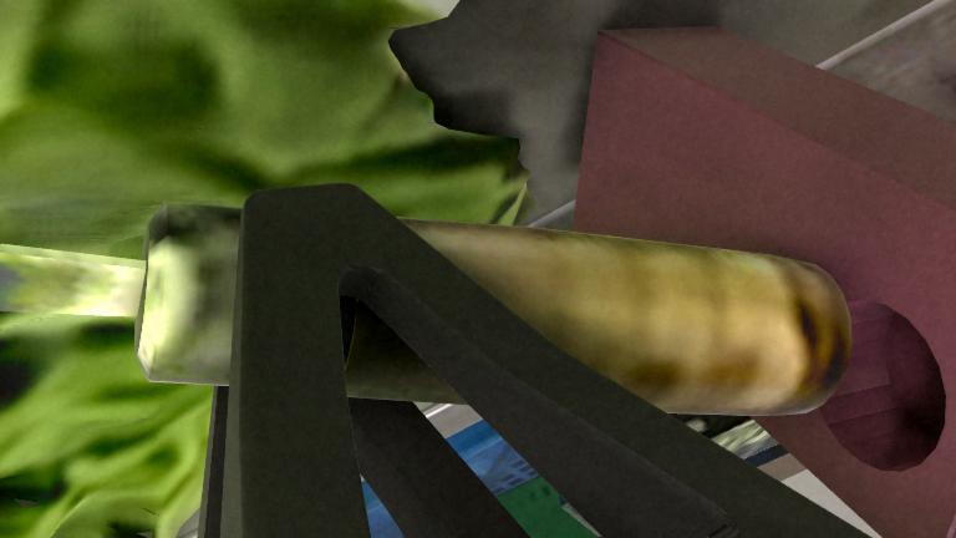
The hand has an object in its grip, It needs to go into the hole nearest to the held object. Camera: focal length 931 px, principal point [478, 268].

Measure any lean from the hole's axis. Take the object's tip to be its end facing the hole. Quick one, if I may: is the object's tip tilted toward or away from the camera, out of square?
Away

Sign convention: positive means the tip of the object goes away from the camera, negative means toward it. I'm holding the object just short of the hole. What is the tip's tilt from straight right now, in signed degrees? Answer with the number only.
4

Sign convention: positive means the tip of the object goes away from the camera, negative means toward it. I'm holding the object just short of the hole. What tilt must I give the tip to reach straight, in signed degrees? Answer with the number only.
-4

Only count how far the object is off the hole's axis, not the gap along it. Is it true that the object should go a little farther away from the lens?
No

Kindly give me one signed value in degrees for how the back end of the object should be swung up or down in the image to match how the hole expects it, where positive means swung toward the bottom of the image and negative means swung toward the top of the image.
+12°

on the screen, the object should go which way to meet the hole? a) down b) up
a

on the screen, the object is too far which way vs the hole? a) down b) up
b
